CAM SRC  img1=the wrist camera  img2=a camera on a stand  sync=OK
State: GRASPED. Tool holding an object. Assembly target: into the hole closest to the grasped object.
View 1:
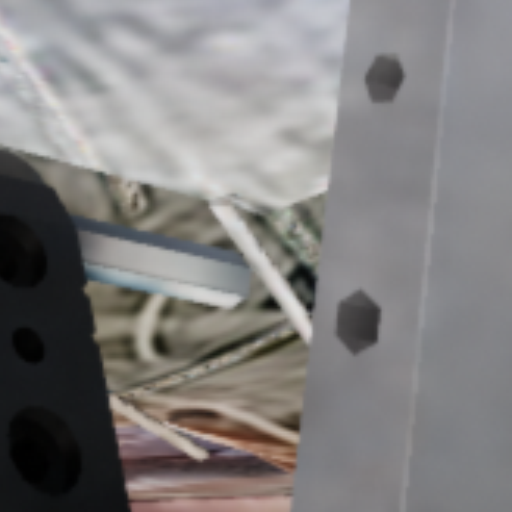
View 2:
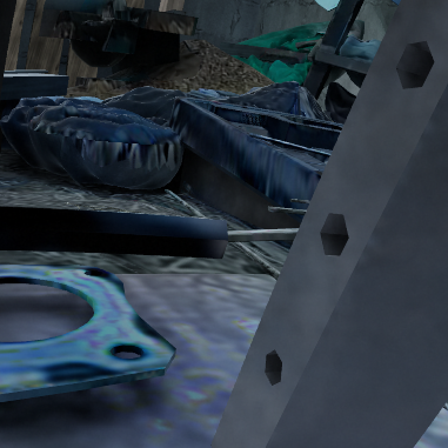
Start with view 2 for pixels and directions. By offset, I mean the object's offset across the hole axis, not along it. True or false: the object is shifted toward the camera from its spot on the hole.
False
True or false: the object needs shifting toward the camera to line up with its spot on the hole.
True
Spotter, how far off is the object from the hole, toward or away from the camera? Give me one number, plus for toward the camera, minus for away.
-0.9 mm
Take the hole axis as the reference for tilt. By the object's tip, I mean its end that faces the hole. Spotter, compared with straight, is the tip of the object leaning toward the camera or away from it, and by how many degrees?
Toward the camera, 3°
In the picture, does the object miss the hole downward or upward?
It misses downward in the picture.
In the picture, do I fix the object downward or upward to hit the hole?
Fix it upward in the picture.
